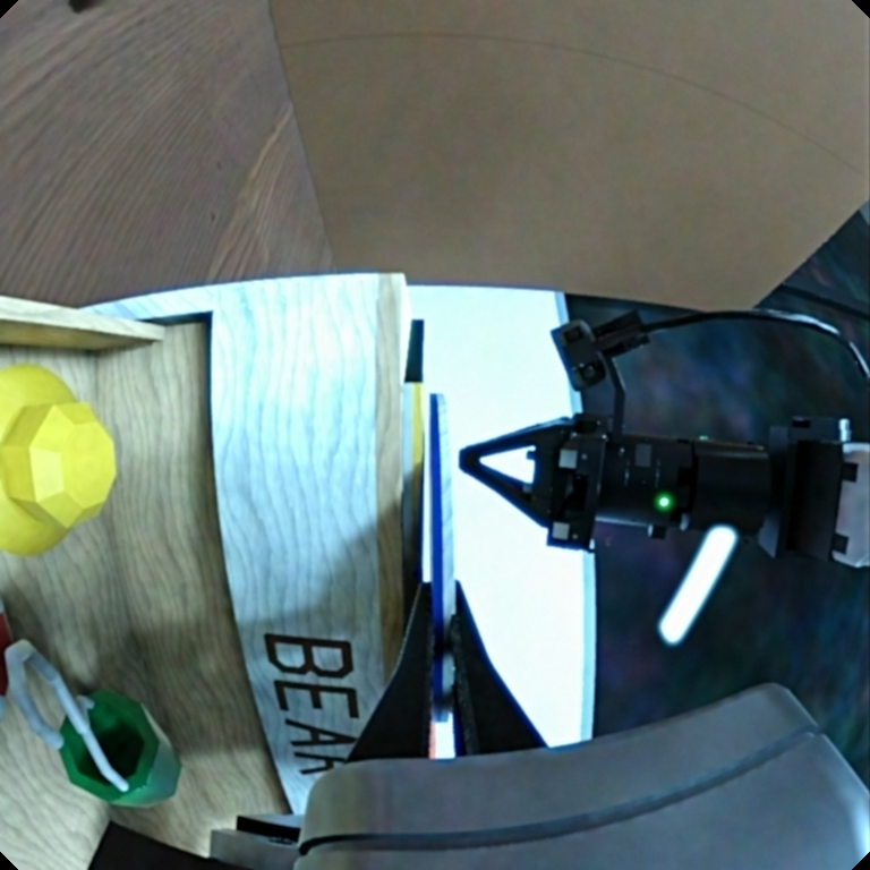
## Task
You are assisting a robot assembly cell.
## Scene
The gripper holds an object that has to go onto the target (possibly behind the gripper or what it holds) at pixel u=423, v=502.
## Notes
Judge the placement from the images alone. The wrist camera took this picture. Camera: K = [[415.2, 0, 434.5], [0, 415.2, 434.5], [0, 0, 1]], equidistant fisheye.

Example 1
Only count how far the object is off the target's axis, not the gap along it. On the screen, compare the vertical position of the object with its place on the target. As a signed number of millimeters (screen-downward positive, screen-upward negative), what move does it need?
-25.1 mm
